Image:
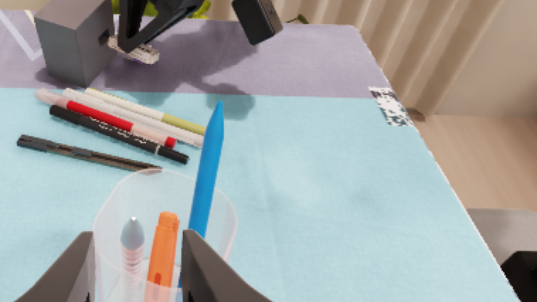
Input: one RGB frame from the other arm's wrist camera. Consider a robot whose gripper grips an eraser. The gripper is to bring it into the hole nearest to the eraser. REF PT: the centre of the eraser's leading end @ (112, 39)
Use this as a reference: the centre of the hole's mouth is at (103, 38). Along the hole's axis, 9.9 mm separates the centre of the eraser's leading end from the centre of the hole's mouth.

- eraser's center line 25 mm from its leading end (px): (133, 48)
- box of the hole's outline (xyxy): [98, 27, 109, 48]
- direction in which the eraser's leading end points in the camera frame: [-0.86, -0.42, 0.29]
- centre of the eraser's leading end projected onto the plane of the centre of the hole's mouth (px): (104, 36)

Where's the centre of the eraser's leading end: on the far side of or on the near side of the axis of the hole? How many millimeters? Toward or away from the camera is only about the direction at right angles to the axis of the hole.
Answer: Can't tell exactly from this view: probably between 6.0 mm to the near side and 7.0 mm to the far side. A closer look or another angle would help.

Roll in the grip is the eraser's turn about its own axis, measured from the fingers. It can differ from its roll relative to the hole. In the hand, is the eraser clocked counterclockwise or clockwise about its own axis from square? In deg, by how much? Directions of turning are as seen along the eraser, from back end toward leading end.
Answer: Unclear from this view: somewhere between 5° clockwise and 35° counterclockwise. I'd look again from closer, or from another side.

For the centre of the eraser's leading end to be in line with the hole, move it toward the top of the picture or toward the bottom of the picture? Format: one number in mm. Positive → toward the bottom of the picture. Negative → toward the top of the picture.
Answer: 1.4

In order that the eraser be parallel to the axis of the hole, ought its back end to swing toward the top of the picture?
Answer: yes

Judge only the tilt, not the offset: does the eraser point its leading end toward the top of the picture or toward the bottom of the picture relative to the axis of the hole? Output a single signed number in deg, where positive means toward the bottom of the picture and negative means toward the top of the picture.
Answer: -5

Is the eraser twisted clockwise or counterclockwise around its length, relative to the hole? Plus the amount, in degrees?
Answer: Unclear from this view: somewhere between 41° clockwise and 0°. A closer look or another angle would help.
